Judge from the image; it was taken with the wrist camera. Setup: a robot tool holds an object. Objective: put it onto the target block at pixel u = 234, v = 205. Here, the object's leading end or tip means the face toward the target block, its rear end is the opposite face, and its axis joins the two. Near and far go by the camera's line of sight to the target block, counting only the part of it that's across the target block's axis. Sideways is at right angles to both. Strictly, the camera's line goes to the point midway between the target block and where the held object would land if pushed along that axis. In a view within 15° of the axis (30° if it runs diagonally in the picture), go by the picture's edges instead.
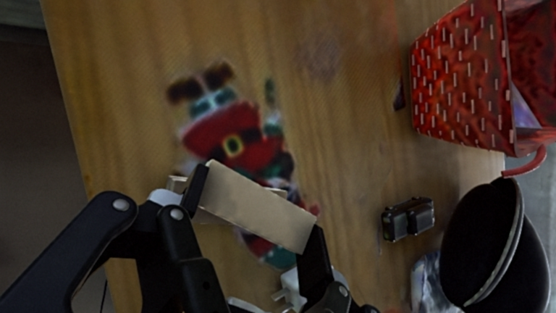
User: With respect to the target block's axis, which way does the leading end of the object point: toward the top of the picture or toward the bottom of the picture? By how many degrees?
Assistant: down, 7°
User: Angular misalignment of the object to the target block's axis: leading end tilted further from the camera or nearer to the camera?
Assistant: further
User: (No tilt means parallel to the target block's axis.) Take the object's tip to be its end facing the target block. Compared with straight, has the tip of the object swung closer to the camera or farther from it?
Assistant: farther
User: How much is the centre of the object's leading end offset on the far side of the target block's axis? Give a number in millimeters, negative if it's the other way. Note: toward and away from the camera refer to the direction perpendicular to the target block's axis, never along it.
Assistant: +8
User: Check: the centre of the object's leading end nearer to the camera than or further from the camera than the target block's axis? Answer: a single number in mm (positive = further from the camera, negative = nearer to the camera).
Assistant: +8
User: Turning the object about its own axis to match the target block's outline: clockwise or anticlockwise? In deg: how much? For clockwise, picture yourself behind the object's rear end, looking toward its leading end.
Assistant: anticlockwise, 22°
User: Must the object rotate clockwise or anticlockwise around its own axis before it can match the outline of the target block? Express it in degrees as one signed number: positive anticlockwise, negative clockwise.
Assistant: +22
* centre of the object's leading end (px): (251, 208)
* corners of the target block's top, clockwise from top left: (174, 179), (288, 190), (283, 226), (167, 223)
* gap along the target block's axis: 7 mm
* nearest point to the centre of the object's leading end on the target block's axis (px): (238, 207)
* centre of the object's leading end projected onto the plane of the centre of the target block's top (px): (247, 206)
